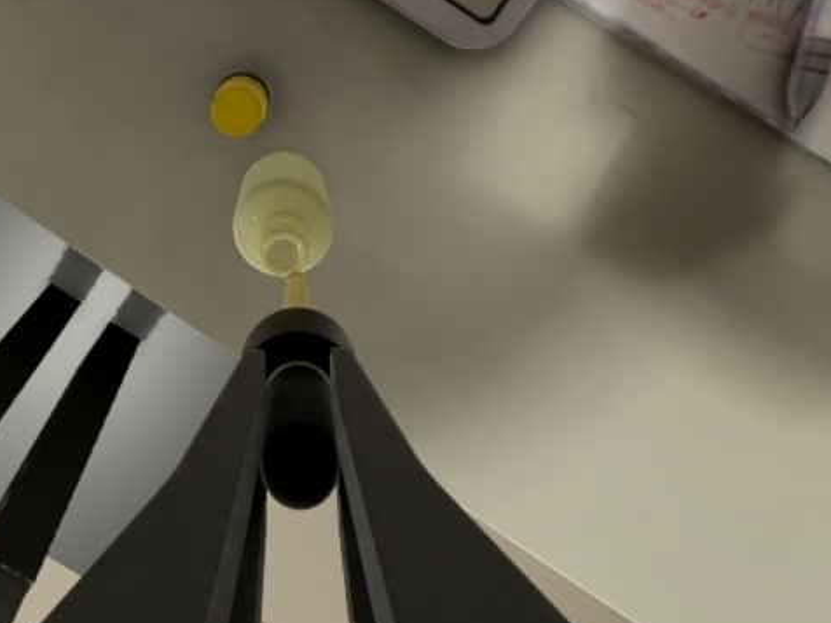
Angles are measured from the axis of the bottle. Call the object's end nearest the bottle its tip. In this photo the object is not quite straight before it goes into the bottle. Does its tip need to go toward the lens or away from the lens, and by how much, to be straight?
Toward the lens, 9°
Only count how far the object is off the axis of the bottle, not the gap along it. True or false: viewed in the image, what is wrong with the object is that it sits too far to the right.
True
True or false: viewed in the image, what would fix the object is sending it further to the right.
False
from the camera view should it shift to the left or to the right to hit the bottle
to the left
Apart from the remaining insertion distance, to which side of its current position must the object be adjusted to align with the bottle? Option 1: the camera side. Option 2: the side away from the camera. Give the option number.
2
